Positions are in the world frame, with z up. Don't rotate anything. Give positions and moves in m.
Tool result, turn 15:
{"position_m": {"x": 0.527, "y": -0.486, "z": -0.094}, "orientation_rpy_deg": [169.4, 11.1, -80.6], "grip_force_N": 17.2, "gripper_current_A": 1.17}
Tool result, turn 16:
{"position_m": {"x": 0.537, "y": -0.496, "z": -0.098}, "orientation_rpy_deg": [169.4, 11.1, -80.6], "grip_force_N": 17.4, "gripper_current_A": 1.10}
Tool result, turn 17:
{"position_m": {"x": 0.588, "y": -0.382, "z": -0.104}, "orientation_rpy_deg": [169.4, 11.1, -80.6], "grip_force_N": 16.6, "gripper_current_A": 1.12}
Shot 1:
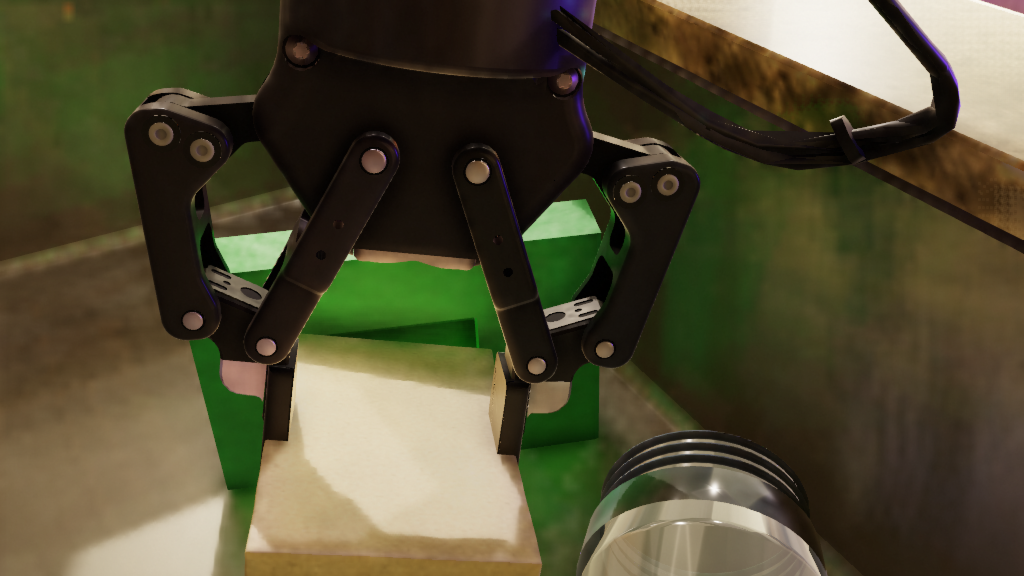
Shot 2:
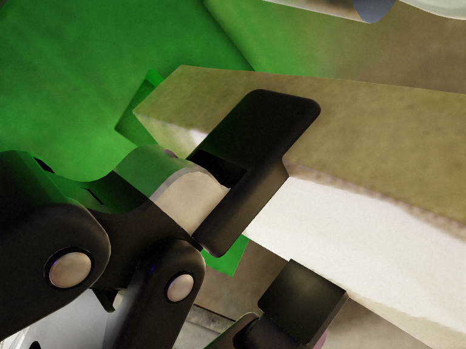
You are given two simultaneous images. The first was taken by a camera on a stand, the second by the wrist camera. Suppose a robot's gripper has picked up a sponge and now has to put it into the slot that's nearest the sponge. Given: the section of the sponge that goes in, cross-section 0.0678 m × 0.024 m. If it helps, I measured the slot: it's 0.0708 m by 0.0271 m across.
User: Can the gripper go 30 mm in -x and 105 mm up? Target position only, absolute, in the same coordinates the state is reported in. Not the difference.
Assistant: {"x": 0.558, "y": -0.382, "z": 0.001}
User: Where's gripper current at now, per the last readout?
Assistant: 1.12 A
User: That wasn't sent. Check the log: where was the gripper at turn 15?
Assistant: {"x": 0.527, "y": -0.486, "z": -0.094}
